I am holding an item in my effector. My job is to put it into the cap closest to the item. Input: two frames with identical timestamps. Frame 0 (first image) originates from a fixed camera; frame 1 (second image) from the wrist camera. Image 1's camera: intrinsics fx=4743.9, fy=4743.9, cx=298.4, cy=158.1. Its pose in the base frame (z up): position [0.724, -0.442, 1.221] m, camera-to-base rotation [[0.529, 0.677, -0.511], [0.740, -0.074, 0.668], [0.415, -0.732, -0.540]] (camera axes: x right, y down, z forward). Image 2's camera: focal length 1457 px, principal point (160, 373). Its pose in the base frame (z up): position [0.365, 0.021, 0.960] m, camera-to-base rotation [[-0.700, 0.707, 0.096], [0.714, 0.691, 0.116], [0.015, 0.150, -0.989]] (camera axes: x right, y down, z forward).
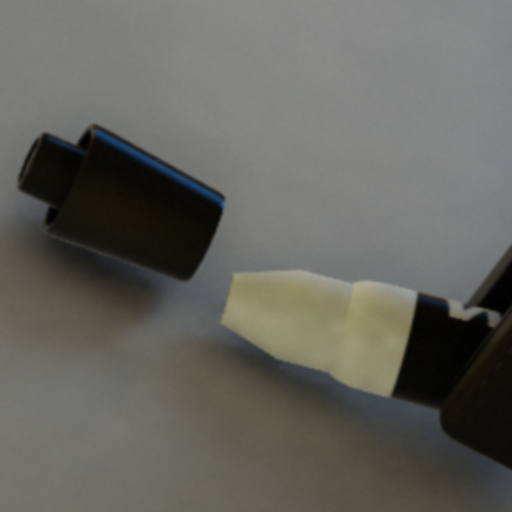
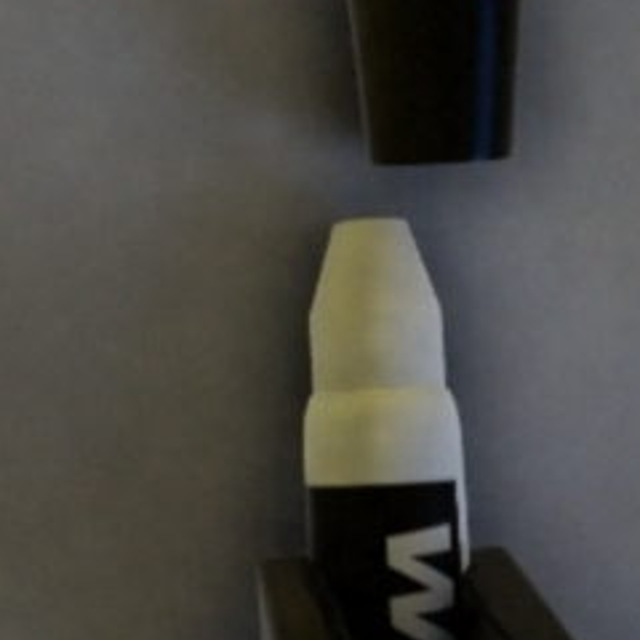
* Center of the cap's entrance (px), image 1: (202, 238)
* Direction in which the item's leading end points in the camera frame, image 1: [-0.97, -0.26, -0.03]

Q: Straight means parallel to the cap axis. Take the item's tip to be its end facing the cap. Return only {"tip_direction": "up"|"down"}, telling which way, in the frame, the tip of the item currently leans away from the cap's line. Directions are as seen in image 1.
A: {"tip_direction": "down"}
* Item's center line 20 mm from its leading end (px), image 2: (379, 403)
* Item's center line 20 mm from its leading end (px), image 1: (350, 330)
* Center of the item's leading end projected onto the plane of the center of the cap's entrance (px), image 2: (367, 162)
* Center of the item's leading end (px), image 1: (227, 298)

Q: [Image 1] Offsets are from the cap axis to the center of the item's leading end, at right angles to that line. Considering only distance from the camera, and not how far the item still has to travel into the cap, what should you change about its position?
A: Move it farther from the camera

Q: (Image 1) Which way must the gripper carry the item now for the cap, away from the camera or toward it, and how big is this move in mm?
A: Away from the camera, 4.0 mm.
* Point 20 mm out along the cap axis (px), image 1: (316, 289)

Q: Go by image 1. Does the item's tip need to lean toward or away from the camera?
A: It needs to lean toward the camera.
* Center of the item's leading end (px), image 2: (369, 223)
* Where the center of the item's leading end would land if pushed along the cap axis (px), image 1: (188, 280)
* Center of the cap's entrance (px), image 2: (440, 158)
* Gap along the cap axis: 6.8 mm
